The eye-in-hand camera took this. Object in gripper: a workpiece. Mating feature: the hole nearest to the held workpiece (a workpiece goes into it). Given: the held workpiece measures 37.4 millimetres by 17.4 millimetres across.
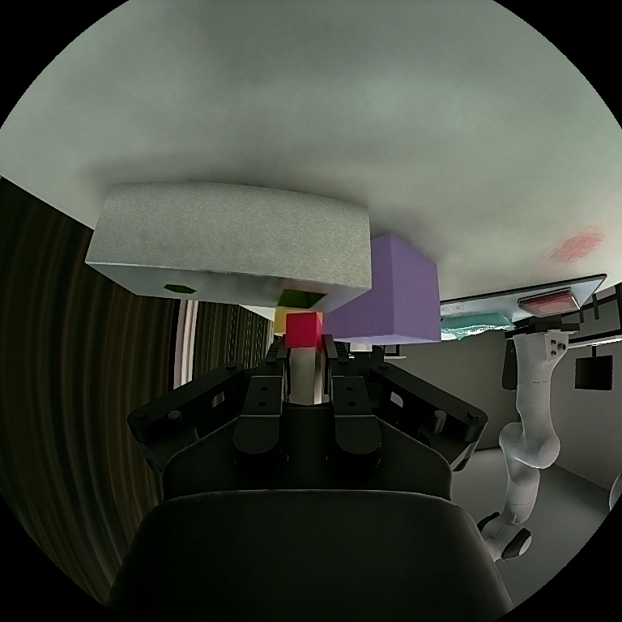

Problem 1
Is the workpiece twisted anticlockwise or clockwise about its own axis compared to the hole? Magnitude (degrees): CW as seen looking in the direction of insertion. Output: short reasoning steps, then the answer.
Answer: Across its leading end, its midline runs from [293, 322] to [320, 321]
Matched to the hole, that would run from [293, 321] to [320, 323]
So it's rolled about 23° anticlockwise
So: Anticlockwise, 23°
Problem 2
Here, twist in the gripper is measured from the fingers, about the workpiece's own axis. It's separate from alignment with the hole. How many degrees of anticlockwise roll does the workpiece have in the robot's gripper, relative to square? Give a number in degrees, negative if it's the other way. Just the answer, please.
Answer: 10
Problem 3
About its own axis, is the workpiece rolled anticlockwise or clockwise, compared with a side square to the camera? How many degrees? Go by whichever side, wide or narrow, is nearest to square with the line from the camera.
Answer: Anticlockwise, 10°
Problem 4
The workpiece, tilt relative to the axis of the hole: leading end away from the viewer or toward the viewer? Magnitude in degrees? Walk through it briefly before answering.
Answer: If it were straight, the workpiece would be seen about 82° from end-on
It's seen about 73° from end-on
Its back end leans 82 - 73 = 9° toward the viewer, so its leading end points away from the viewer
So: Away, 9°
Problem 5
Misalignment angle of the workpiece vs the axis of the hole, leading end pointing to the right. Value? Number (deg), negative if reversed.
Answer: -3
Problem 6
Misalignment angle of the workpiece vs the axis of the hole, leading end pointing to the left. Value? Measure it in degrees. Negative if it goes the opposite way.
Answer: 3
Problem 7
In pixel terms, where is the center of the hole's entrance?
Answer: [298, 300]
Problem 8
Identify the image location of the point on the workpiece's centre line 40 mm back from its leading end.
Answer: [306, 386]
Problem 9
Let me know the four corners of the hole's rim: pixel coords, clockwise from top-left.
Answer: [285, 289], [326, 294], [308, 308], [277, 305]
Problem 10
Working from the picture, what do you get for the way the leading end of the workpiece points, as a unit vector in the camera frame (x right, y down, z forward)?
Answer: [-0.01, -0.94, 0.33]
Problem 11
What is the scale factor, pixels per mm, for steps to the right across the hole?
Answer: 1.7
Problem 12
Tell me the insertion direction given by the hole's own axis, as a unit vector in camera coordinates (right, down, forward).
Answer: [0.05, -0.98, 0.19]
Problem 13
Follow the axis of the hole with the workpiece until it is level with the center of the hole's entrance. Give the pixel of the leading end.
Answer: [307, 305]
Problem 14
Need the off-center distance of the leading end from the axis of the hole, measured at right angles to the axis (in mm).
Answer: 12.2 mm
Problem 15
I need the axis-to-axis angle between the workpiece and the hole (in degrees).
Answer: 9°
